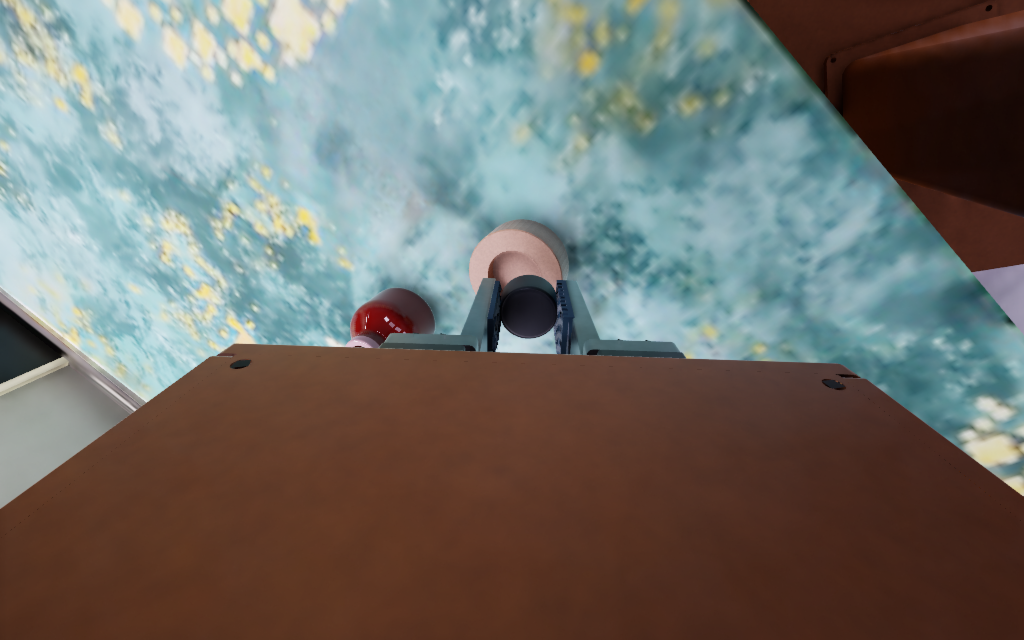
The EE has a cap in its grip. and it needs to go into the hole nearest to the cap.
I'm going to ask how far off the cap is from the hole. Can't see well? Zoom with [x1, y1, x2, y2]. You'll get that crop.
[430, 180, 630, 380]
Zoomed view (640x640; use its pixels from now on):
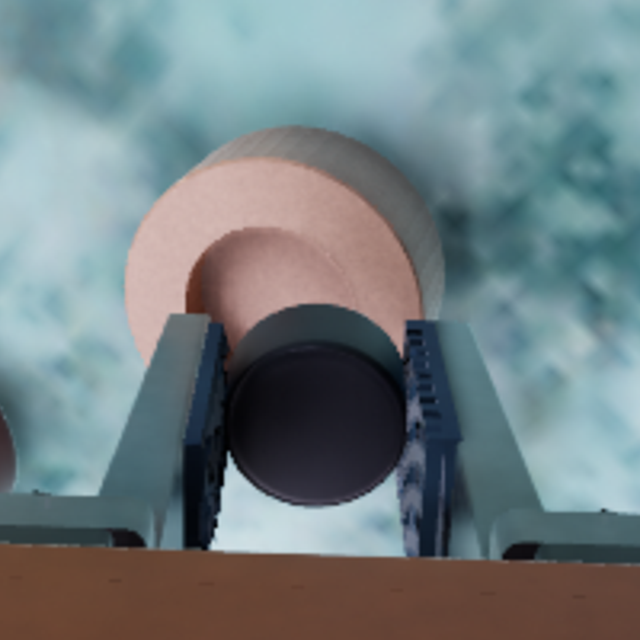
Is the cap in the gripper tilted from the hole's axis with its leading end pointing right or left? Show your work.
Leading end at (315, 386)
10 mm back along its center line: (315, 417)
If it were straight, that would be at (298, 415)
The difference has a component of 16.7 px right
At about 7.15 px/mm, that's 16.7 / 7.15 = 2.3 mm
Its back end leans asin(2.3 / 10) = 13° that way, so its leading end points left
Answer: left
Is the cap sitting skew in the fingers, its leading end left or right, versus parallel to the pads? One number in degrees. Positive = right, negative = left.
0
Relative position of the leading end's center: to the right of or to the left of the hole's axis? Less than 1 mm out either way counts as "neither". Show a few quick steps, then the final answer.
Leading end at (315, 386), hole at (269, 312)
Gap along the axis ≈ 27.7 mm
Pushed straight in, it lands at (356, 316)
Its miss has a component of 88.1 px right
Scale that way ≈ 6.01 px/mm
Offset = 88.1 / 6.01 = 14.7 mm
Answer: right
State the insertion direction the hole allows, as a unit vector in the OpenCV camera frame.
[0.27, -0.44, 0.85]
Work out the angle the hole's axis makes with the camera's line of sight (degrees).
26°
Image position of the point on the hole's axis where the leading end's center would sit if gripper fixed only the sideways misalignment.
(218, 379)
